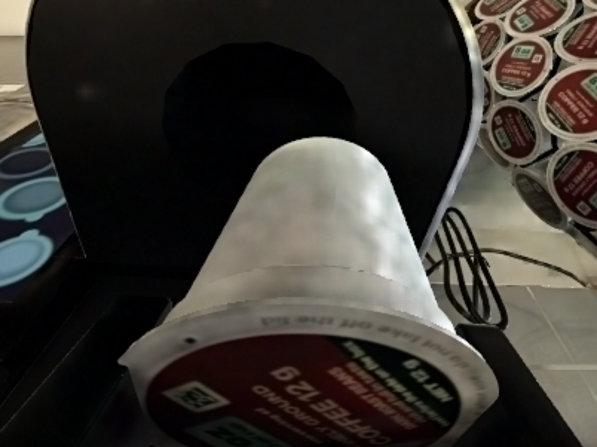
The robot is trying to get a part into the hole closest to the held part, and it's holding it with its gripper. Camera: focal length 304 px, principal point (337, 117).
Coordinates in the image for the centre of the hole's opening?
(263, 136)

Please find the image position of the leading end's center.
(321, 190)

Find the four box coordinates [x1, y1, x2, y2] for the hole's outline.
[162, 41, 358, 206]

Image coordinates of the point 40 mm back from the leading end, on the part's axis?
(307, 372)

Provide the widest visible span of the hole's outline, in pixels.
198 px

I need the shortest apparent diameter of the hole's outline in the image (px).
161 px

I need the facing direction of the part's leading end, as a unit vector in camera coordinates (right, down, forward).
[0.00, -0.46, 0.89]

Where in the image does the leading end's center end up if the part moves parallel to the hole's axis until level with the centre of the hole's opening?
(320, 158)

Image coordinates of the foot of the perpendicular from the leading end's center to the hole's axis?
(254, 167)

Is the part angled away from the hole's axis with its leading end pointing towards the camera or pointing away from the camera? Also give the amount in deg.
away, 1 degree

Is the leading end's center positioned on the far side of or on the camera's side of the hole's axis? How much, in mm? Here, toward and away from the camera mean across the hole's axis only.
far side, 5.6 mm

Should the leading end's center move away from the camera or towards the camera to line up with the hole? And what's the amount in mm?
towards, 5.6 mm

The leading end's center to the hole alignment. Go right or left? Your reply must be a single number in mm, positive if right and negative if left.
-17.7

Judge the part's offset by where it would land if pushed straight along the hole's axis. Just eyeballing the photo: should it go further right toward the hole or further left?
It should go further left.

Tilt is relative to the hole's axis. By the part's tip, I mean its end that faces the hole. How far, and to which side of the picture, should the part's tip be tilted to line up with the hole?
4° to the left

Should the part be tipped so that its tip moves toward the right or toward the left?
Its tip should move toward the left.

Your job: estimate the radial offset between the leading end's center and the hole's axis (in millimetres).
18.6 mm

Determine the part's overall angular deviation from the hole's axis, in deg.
4 degrees
